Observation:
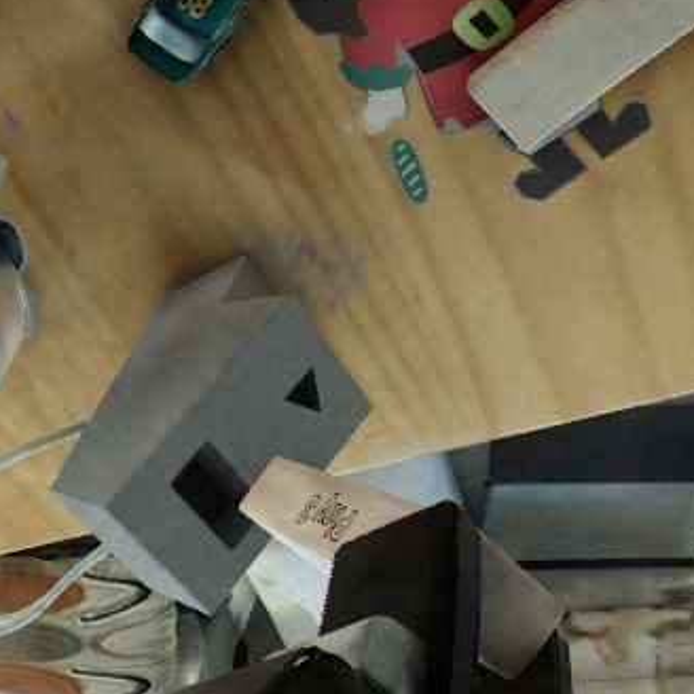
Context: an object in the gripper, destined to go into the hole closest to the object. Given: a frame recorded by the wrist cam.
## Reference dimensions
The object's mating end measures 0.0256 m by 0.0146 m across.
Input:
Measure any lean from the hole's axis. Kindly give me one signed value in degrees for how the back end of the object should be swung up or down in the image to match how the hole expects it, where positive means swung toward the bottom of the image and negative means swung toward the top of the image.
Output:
-6°
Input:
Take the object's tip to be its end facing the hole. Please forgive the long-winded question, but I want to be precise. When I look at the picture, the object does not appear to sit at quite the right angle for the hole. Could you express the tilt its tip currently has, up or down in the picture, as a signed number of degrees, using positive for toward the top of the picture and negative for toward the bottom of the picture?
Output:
+6°
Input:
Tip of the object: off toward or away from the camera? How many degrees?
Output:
Away, 13°
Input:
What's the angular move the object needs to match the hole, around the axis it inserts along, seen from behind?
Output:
8 degrees clockwise
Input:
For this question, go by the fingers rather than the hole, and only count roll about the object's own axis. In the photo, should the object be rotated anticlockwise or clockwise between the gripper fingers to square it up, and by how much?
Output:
It should be rotated 7° clockwise between the fingers.
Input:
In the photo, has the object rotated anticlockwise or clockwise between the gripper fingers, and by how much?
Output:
It has rotated 7° anticlockwise between the fingers.
